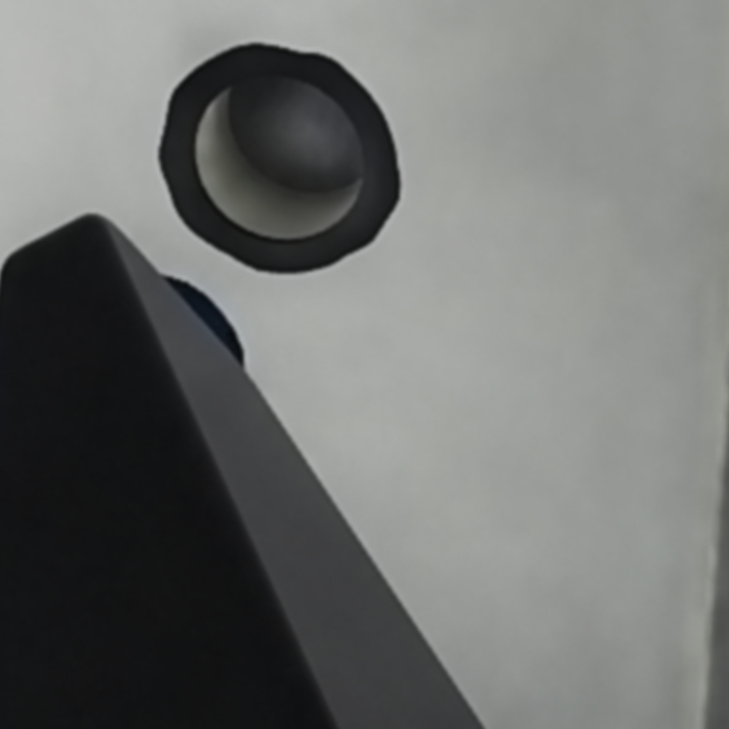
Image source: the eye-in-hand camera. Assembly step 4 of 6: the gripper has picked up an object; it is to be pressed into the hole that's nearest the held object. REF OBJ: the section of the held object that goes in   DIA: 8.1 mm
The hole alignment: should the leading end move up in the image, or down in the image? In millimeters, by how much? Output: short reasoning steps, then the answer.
Leading end at (153, 363), hole at (277, 159)
Gap along the axis ≈ 31.7 mm
Pushed straight in, it lands at (284, 165)
Its miss has a component of 5.3 px down in the image
Scale that way ≈ 18.25 px/mm
Offset = 5.3 / 18.25 = 0.3 mm
Answer: 0.3 mm up
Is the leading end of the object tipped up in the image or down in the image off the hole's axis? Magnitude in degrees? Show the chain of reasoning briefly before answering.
Leading end at (153, 363)
10 mm back along its center line: (88, 426)
If it were straight, that would be at (97, 447)
The difference has a component of 18.7 px up in the image
At about 24.1 px/mm, that's 18.7 / 24.1 = 0.8 mm
Its back end leans asin(0.8 / 10) = 5° that way, so its leading end points down in the image
Answer: 5 degrees down
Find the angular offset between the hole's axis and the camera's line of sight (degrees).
19
